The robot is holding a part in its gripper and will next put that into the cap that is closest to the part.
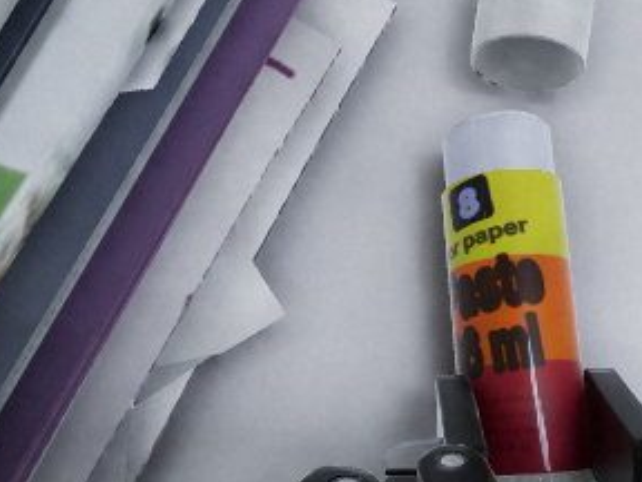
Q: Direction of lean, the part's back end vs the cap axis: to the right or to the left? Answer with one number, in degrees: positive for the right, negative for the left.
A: +13

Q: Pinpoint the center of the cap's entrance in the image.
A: (526, 65)

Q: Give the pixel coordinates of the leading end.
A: (495, 131)

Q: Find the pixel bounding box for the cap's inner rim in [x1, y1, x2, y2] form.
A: [473, 36, 581, 91]

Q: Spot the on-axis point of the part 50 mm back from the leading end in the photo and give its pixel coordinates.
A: (514, 326)

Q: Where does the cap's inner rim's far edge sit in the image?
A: (522, 90)

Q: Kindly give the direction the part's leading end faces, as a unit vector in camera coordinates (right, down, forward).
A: [-0.06, -0.98, 0.20]

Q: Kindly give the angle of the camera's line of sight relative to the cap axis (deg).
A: 61°

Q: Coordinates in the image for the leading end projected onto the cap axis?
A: (517, 131)

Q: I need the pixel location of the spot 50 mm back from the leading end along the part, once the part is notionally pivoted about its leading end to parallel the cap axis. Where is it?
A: (466, 325)

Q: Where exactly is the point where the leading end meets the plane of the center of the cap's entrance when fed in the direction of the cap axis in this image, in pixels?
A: (504, 65)
